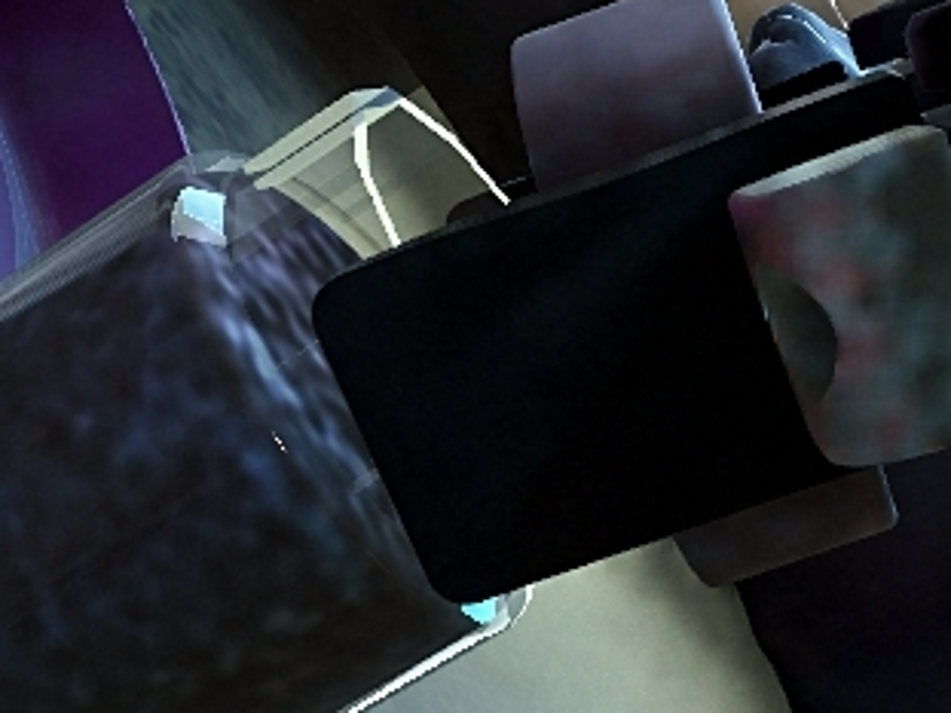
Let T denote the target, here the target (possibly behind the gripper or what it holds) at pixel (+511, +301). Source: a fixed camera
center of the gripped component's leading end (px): (621, 320)
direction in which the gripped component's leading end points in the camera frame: [-0.95, 0.32, 0.05]
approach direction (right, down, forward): [-0.85, 0.49, 0.19]
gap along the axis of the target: 6.3 mm
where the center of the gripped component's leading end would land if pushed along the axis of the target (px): (551, 362)
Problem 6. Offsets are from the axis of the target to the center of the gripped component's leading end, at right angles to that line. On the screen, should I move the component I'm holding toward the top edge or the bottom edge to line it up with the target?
top
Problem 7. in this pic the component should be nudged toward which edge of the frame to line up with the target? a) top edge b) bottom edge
a
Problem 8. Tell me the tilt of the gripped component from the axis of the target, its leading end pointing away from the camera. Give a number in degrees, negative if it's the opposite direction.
-5
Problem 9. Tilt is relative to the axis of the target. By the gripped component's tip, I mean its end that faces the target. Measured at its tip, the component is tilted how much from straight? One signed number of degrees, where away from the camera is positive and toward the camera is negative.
-5°
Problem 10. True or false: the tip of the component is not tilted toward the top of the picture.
False
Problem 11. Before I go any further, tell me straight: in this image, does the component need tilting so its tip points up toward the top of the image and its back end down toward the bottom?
No
